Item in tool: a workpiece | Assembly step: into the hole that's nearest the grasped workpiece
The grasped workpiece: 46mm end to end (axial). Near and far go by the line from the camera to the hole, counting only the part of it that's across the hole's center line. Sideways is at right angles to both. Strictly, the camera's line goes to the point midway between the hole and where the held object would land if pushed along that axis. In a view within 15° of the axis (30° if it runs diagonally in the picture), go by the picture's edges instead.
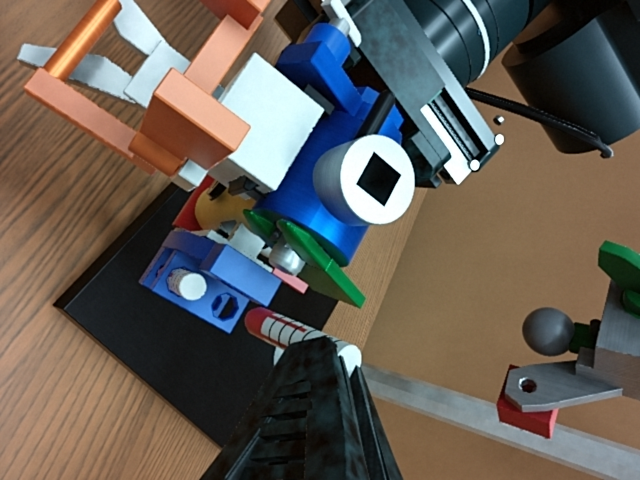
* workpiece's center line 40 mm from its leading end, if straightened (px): [311, 344]

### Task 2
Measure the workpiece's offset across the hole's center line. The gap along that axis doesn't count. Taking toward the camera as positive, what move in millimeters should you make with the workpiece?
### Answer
-1.8 mm

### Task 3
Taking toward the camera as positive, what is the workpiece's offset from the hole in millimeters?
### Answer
1.8 mm
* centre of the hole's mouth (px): [224, 306]
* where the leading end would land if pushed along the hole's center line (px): [221, 304]
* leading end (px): [253, 318]

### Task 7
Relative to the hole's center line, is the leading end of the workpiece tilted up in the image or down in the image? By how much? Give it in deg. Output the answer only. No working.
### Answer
up, 1°

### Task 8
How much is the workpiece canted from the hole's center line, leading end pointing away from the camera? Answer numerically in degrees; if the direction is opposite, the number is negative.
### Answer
-12

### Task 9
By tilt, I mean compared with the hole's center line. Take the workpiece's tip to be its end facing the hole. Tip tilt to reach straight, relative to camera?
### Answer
12° away from the camera.
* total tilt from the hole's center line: 12°
